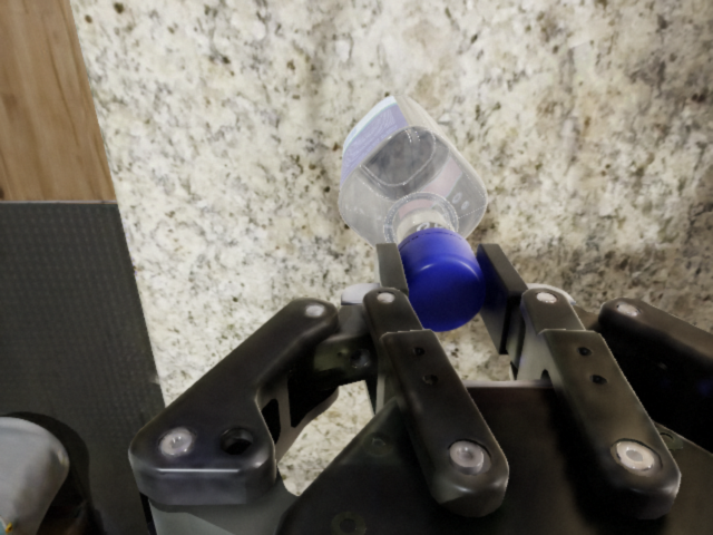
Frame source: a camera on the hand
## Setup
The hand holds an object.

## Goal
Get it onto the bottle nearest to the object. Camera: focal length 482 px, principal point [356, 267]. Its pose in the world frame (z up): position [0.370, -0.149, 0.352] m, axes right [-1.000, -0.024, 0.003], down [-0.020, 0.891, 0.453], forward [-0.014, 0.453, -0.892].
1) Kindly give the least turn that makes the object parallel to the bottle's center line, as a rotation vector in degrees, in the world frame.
[3, 1, 0]

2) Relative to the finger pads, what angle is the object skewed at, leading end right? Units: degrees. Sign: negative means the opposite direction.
0

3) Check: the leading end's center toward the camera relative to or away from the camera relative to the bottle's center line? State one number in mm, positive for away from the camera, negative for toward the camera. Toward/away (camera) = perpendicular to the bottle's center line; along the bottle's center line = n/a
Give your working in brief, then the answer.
Leading end at [431, 265], bottle at [427, 247]
Gap along the axis ≈ 18.9 mm
Pushed straight on, it lands at [425, 244]
Its miss has a component of 3.9 px toward the camera
Scale that way ≈ 2.27 px/mm
Offset = 3.9 / 2.27 = 1.7 mm
Answer: -1.7

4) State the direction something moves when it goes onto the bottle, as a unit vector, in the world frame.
[0.00, 0.00, -1.00]

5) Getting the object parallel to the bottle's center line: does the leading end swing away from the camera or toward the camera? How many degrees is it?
Away, 3°

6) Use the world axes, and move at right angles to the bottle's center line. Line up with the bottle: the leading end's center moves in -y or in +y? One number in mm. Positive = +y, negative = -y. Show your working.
Move right ≈ 0.4 mm, along [-0.93, -0.36, 0.00]
Move away from the camera ≈ 1.7 mm, along [-0.36, 0.93, 0.00]
y: 0.4 × -0.36 + 1.7 × 0.93 = 1.4 mm
Answer: 1.4
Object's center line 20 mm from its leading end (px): [441, 295]
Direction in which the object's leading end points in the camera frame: [-0.01, -0.49, 0.87]
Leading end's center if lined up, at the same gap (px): [434, 269]
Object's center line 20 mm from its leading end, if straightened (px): [440, 293]
